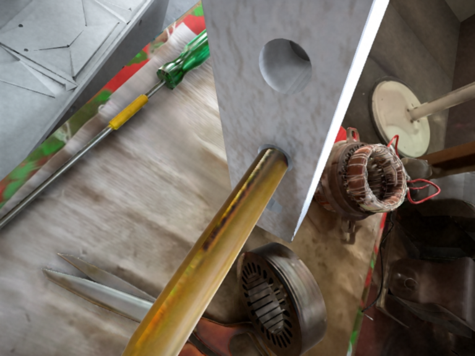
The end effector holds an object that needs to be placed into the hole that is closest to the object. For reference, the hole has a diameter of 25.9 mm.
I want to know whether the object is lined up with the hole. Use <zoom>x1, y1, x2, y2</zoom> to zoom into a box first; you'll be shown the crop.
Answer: <zoom>160, 100, 340, 280</zoom>
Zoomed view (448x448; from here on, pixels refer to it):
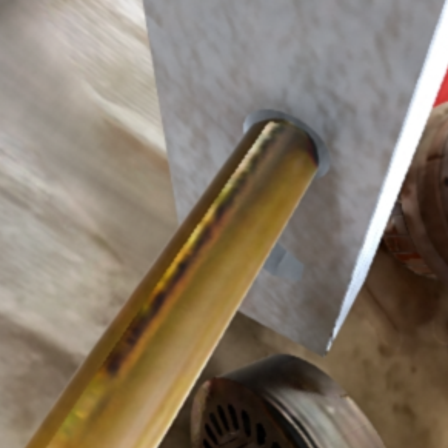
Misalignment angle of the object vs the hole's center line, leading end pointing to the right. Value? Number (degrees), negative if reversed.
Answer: 0
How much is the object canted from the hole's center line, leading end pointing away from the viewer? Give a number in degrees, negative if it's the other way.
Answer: 0
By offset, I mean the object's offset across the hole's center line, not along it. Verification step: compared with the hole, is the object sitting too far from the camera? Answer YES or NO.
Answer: NO
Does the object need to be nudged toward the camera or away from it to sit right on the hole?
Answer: Away from it
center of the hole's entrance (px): [285, 146]
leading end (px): [287, 142]
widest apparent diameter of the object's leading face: 73 px
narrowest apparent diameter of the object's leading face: 42 px
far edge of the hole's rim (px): [270, 167]
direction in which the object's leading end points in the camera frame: [0.53, -0.72, 0.44]
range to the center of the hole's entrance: 16.6 cm
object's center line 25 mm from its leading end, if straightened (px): [240, 212]
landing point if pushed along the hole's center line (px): [291, 136]
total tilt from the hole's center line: 0°
